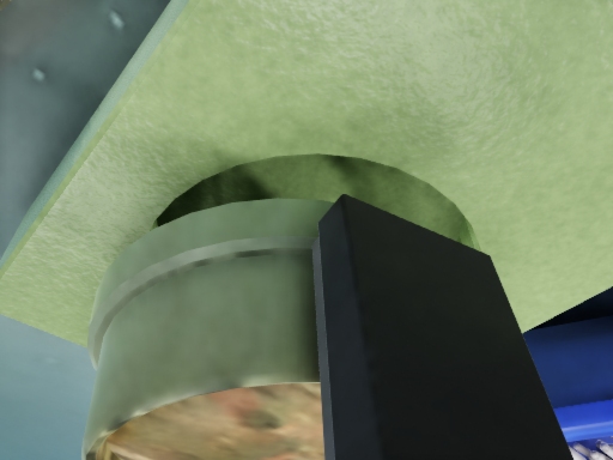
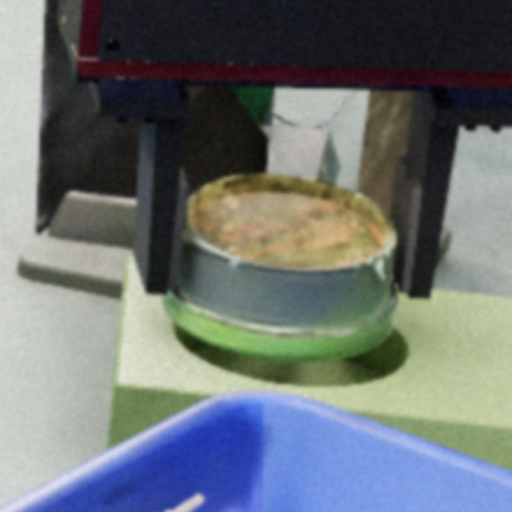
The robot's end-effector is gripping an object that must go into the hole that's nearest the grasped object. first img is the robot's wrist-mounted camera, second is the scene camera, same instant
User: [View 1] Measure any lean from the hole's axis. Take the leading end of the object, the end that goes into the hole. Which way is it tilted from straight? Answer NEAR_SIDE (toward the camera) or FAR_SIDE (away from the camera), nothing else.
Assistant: NEAR_SIDE

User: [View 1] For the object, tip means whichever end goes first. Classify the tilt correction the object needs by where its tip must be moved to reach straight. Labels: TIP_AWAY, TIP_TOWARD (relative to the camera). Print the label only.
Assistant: TIP_AWAY

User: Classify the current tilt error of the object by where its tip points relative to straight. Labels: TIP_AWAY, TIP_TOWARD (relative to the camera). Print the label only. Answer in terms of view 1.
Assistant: TIP_TOWARD

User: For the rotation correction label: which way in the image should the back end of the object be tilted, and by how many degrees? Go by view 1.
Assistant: Left, 4°

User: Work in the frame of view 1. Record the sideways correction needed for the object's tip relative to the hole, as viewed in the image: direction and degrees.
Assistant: Right, 4°

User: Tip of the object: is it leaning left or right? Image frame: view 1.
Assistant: Left.

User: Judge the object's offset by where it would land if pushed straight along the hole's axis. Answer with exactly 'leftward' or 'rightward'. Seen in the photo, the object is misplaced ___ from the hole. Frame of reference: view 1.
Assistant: leftward

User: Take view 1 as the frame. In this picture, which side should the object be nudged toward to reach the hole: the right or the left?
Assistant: It should be nudged toward the right.

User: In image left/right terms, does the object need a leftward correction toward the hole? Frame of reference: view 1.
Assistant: No
